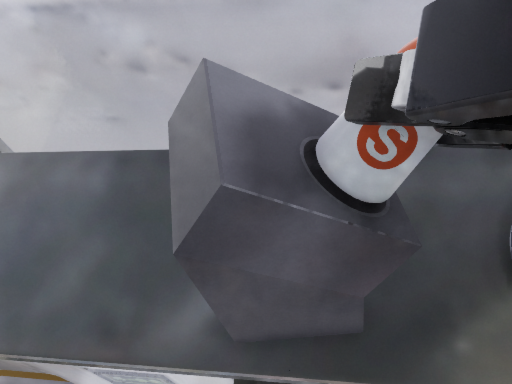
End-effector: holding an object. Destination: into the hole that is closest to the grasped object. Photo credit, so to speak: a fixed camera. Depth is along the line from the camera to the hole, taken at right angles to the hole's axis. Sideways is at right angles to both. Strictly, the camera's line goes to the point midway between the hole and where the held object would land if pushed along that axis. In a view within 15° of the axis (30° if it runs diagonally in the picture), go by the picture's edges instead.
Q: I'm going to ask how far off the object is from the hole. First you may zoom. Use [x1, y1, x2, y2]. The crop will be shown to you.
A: [240, 60, 430, 250]
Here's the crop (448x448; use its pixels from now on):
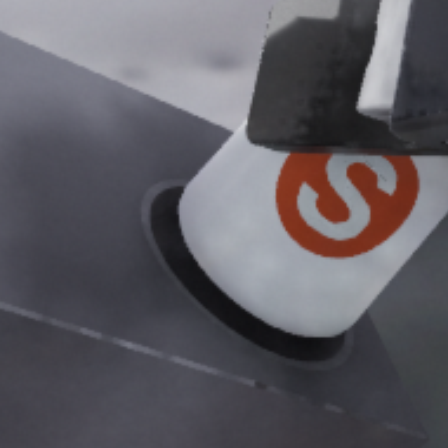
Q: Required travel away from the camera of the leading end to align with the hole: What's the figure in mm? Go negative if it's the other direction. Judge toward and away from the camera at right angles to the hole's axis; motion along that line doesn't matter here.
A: -1.6
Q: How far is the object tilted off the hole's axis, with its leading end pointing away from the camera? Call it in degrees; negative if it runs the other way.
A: 0
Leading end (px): (258, 267)
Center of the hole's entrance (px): (249, 269)
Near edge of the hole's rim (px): (210, 313)
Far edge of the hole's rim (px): (281, 233)
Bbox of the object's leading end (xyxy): [174, 197, 339, 343]
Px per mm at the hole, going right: 6.1
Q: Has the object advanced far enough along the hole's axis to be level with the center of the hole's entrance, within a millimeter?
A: Yes
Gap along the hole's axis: 0.6 mm
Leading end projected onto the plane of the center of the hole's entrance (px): (255, 269)
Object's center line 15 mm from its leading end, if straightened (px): (315, 202)
